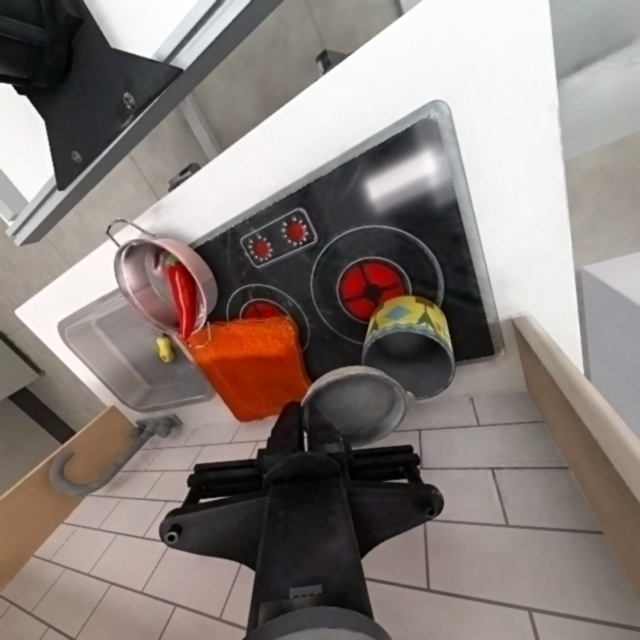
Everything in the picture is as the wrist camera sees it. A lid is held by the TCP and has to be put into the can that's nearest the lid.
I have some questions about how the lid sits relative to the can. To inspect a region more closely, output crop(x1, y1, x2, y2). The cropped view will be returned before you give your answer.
crop(210, 220, 510, 520)
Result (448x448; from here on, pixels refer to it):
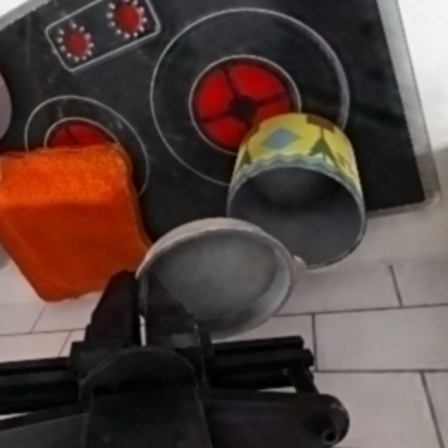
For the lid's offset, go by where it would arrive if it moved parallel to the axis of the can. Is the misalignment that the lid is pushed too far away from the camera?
Yes
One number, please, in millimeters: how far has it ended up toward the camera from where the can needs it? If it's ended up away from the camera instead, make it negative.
-3.5 mm
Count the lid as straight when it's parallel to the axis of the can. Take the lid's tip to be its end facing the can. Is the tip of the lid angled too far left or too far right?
Too far left
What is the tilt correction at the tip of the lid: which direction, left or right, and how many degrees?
Right, 21°
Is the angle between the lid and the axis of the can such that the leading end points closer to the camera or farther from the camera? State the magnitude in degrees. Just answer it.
farther, 1°
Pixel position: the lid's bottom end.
(210, 271)
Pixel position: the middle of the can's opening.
(292, 220)
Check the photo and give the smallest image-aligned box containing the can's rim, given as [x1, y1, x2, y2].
[229, 167, 361, 266]
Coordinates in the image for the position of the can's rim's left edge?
(229, 209)
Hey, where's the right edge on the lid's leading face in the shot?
(278, 266)
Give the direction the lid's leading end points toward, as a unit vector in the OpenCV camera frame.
[-0.08, -0.51, 0.86]
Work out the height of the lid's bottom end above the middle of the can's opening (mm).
37.4 mm
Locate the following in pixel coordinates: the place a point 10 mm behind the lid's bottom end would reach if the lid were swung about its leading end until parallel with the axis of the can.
(205, 290)
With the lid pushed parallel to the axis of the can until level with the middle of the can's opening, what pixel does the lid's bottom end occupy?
(224, 214)
